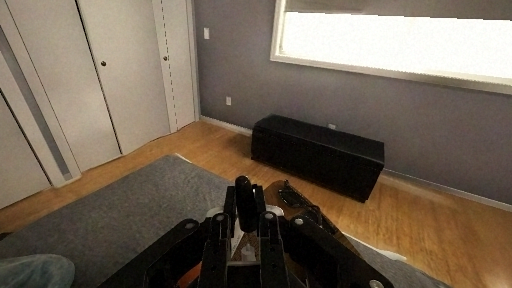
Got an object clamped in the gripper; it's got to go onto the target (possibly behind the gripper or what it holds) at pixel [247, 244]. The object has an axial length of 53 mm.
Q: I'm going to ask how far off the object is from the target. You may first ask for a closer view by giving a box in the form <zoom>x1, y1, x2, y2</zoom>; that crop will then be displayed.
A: <zoom>190, 188, 290, 288</zoom>
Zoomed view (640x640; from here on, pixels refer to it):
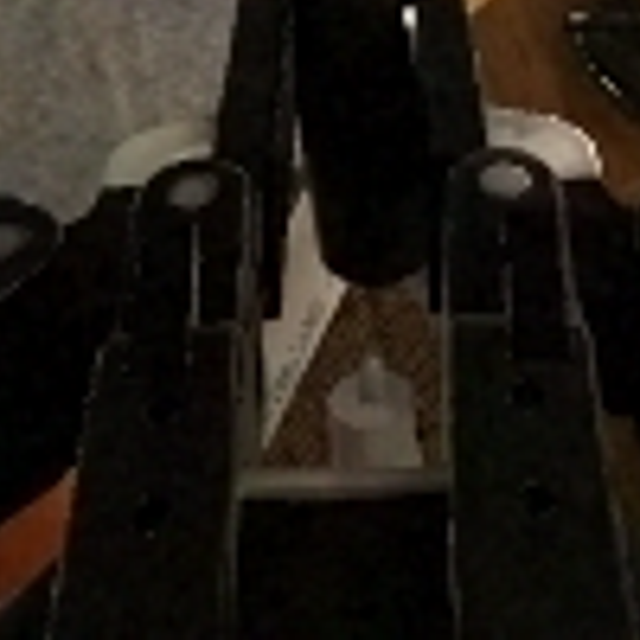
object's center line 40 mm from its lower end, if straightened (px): [384, 25]
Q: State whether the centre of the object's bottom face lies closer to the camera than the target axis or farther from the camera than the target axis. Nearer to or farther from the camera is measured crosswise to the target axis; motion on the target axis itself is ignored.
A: closer
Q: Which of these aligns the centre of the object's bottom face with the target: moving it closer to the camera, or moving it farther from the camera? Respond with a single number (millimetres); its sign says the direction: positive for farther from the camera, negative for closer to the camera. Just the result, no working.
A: +7.8
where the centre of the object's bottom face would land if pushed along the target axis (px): [377, 407]
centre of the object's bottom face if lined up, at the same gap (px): [371, 192]
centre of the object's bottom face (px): [380, 236]
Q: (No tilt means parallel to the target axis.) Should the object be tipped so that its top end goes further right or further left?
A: right
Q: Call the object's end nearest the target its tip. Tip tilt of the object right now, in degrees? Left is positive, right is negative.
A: -8°
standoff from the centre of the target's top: 40.1 mm
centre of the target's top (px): [369, 362]
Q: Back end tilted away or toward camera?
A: away
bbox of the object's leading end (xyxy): [317, 188, 443, 288]
